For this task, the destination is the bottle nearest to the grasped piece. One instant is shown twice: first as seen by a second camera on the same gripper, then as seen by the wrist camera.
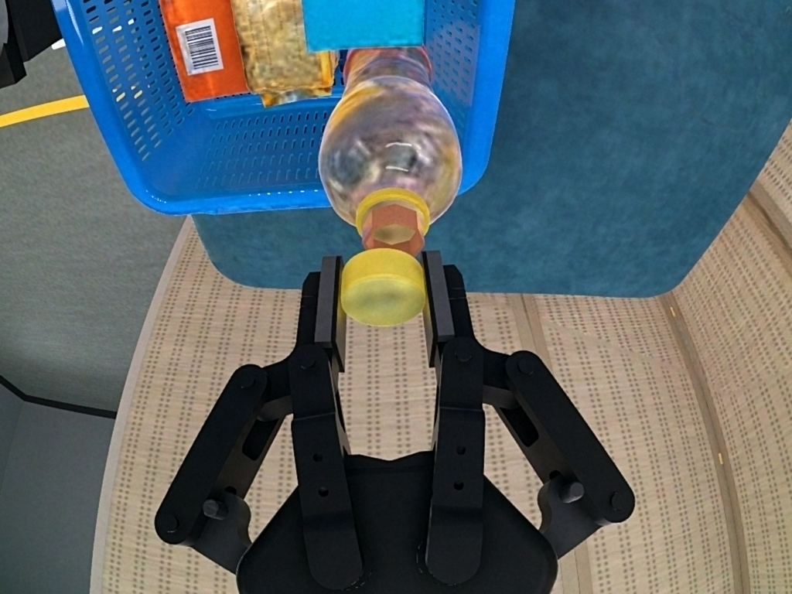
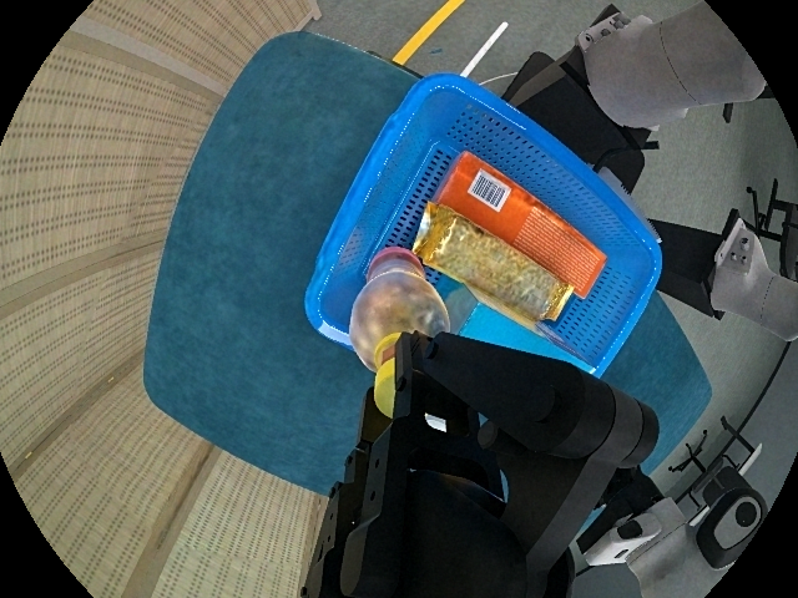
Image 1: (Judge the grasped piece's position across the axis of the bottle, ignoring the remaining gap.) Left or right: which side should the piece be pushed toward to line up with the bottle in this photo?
right
